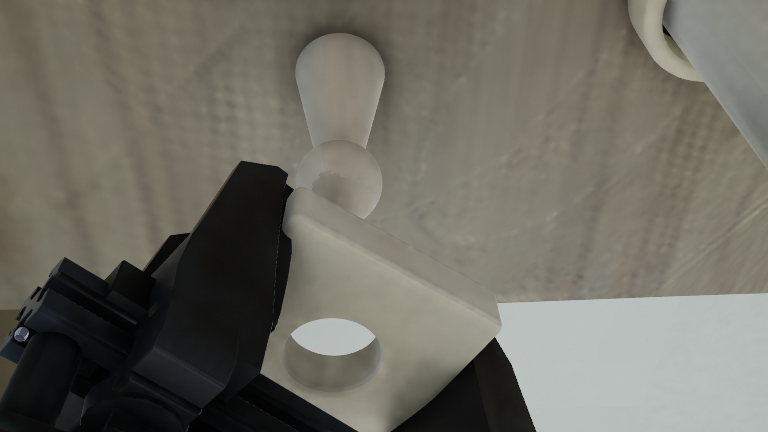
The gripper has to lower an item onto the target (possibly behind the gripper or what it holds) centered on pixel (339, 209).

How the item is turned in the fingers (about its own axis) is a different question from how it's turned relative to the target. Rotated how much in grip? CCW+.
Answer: +9°
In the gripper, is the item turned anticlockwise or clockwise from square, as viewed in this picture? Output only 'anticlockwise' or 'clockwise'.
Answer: anticlockwise
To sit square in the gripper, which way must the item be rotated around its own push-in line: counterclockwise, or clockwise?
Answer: It must be rotated clockwise, by 9 degrees.
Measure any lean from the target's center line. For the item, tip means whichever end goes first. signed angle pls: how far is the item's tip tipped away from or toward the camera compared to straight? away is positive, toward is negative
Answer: +5°
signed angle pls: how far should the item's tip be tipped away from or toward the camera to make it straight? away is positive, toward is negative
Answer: -5°
